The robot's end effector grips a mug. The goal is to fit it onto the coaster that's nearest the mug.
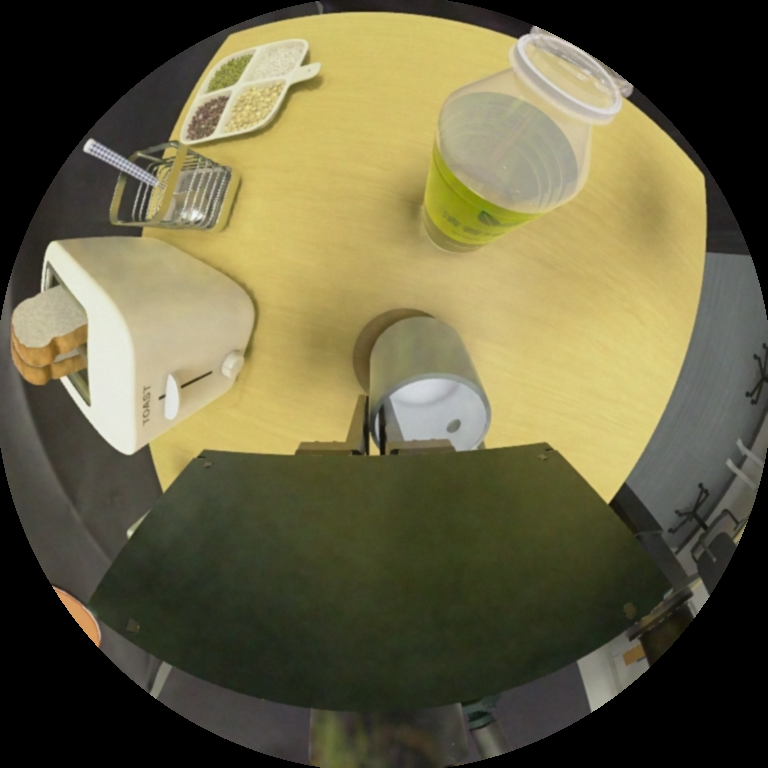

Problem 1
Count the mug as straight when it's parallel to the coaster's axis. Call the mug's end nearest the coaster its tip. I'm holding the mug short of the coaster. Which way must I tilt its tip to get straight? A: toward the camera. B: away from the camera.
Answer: B

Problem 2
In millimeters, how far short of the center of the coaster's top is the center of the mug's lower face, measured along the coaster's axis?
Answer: Hard to tell at this size: roughly 0 to 20 mm. A closer look would help.
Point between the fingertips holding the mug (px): [374, 410]

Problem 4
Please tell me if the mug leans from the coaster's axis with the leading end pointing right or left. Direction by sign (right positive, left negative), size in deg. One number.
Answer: -2.8

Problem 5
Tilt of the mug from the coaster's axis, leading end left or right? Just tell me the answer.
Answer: Left
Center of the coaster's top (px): [405, 362]
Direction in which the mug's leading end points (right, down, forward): [0.03, -0.52, 0.85]
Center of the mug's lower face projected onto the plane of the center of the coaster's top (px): [419, 360]

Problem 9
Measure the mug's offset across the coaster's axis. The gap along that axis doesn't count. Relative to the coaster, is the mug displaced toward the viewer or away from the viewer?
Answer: Toward the viewer

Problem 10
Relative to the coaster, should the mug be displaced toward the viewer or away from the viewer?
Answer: Away from the viewer
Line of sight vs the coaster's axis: 15.3 degrees
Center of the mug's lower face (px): [419, 363]
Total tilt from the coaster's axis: 11.8 degrees
